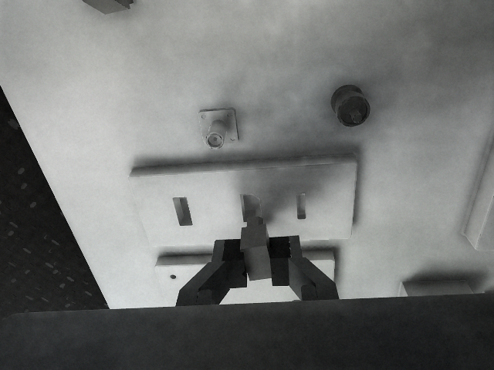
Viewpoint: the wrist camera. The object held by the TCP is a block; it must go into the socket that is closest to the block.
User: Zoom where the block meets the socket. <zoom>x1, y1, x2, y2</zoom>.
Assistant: <zoom>210, 170, 310, 270</zoom>
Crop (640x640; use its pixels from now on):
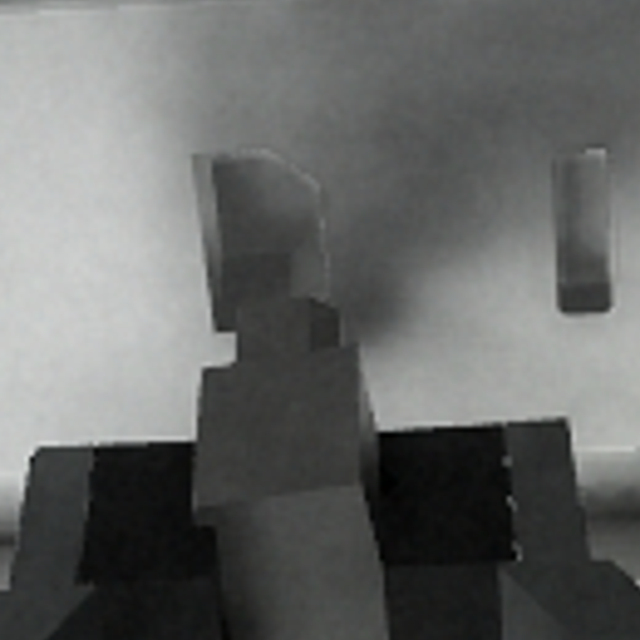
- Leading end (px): (305, 377)
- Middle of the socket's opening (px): (261, 244)
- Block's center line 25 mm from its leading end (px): (305, 594)
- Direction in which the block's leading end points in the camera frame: [0.03, -0.53, 0.85]
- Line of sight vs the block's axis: 39 deg
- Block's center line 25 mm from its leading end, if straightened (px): (297, 599)
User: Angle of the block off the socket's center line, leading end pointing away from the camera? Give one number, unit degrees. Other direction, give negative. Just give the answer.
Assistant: 1
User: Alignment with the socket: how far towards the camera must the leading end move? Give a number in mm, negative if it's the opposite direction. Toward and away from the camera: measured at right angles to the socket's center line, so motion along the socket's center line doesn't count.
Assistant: 8.4
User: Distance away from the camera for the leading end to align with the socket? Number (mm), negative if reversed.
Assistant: -8.4
